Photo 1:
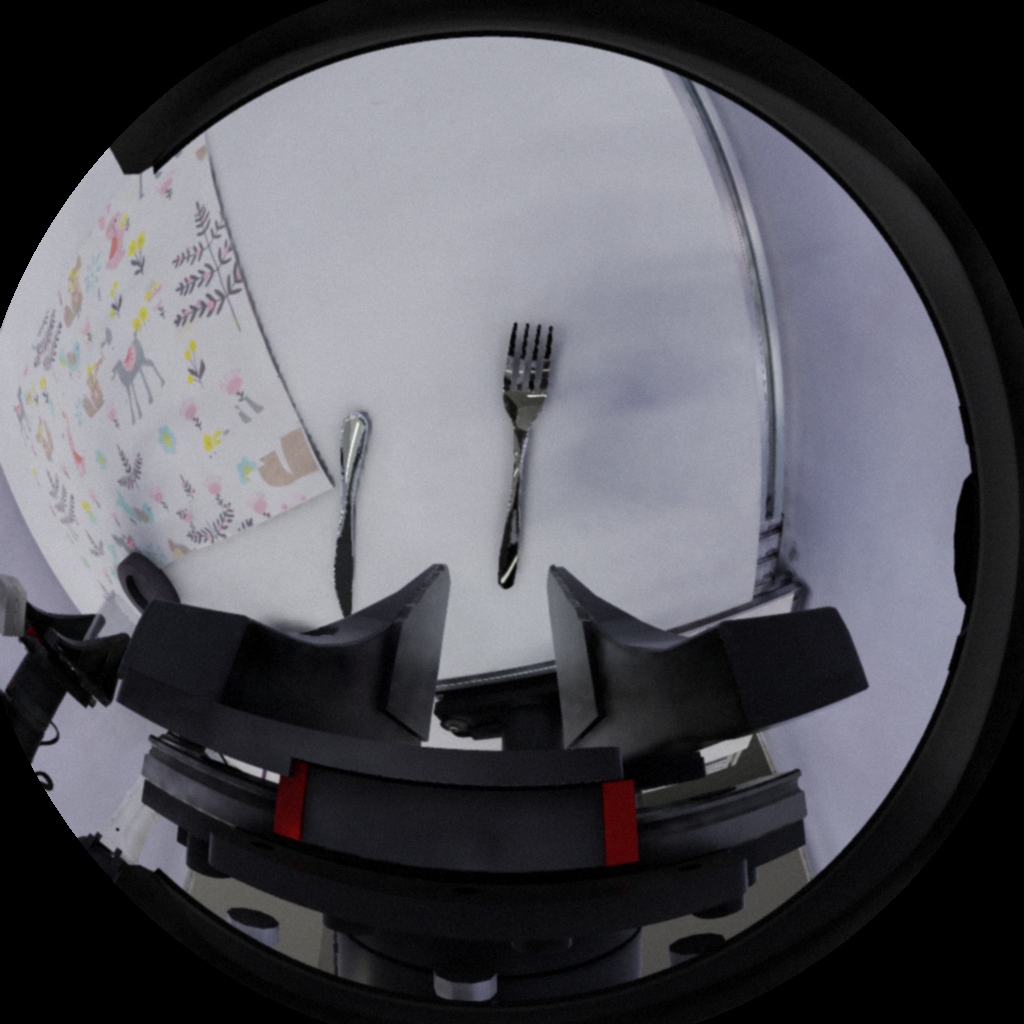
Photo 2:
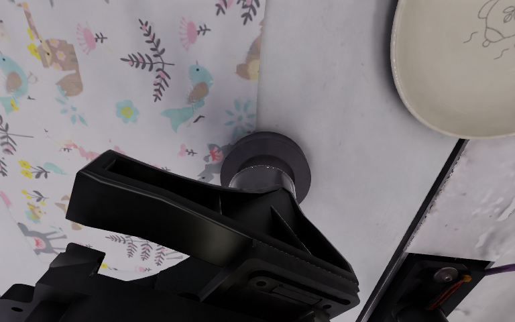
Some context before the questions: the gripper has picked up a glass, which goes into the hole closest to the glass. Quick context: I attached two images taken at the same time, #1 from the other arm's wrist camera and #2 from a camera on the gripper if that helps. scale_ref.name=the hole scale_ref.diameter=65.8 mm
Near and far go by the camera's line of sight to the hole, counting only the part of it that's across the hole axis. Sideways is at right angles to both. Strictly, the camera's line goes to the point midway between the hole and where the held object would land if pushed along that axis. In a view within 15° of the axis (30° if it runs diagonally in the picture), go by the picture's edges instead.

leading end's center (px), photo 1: [128, 611]
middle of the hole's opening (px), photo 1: [142, 597]
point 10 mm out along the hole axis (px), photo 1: [138, 602]
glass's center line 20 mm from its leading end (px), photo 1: [119, 623]
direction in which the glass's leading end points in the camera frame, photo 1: [0.10, -0.56, 0.82]
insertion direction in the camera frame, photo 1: [0.00, -0.49, 0.87]
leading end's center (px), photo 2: [261, 192]
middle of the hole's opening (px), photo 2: [265, 181]
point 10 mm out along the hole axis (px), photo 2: [264, 186]
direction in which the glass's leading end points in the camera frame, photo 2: [0.02, -0.54, 0.84]
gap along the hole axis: 31.5 mm
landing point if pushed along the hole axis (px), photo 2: [262, 175]
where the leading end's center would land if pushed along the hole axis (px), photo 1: [143, 594]

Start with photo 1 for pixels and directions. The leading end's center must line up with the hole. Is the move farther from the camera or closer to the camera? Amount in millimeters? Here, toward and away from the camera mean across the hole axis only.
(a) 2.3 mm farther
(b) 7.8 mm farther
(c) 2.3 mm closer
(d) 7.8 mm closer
b

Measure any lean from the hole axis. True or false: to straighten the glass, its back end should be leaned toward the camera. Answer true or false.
true

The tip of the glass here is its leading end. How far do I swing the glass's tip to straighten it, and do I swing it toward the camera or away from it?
7°, away from the camera

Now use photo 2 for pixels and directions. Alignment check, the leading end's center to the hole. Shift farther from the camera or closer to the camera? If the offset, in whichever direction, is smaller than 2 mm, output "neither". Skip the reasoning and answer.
farther

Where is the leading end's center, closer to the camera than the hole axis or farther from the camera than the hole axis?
closer
